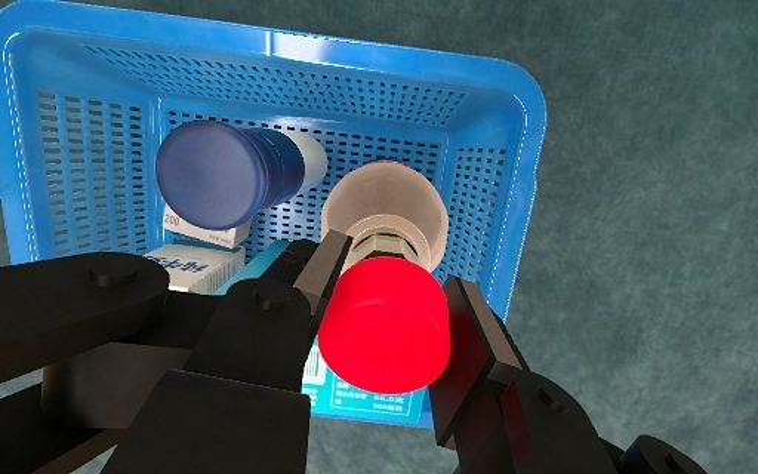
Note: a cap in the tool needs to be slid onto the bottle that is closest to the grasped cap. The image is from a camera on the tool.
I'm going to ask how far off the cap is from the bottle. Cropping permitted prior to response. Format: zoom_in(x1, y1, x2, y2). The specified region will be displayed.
zoom_in(290, 190, 500, 400)
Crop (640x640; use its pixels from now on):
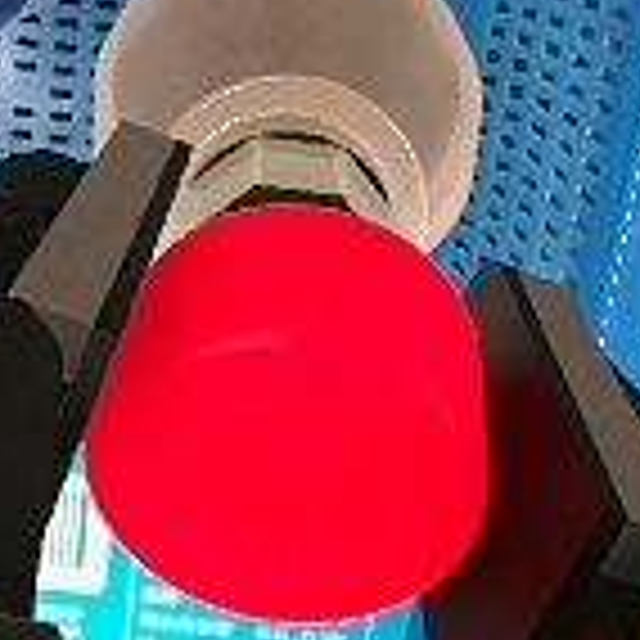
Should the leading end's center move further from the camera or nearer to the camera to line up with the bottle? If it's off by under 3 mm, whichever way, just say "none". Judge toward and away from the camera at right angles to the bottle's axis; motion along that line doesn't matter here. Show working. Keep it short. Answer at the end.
Leading end at (301, 345), bottle at (284, 288)
Gap along the axis ≈ 11.3 mm
Pushed straight on, it lands at (299, 293)
Its miss has a component of 5.6 px further from the camera
Scale that way ≈ 9.79 px/mm
Offset = 5.6 / 9.79 = 0.6 mm
=> none
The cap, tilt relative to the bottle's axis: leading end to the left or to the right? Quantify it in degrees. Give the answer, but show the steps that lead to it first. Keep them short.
Leading end at (301, 345)
10 mm back along its center line: (288, 428)
If it were straight, that would be at (302, 404)
The difference has a component of 14.8 px to the left
At about 13.2 px/mm, that's 14.8 / 13.2 = 1.1 mm
Its tail end leans asin(1.1 / 10) = 6° that way, so its leading end points to the right
=> Right, 6°
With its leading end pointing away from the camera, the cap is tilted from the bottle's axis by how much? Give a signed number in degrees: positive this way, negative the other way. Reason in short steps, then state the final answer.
Leading end at (301, 345)
10 mm back along its center line: (288, 428)
If it were straight, that would be at (302, 404)
The difference has a component of 26.3 px further from the camera
At about 11.89 px/mm, that's 26.3 / 11.89 = 2.2 mm
Its tail end leans asin(2.2 / 10) = 13° that way, so its leading end points nearer to the camera
=> -13
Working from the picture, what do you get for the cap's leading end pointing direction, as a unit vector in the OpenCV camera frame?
[0.12, -0.46, 0.88]
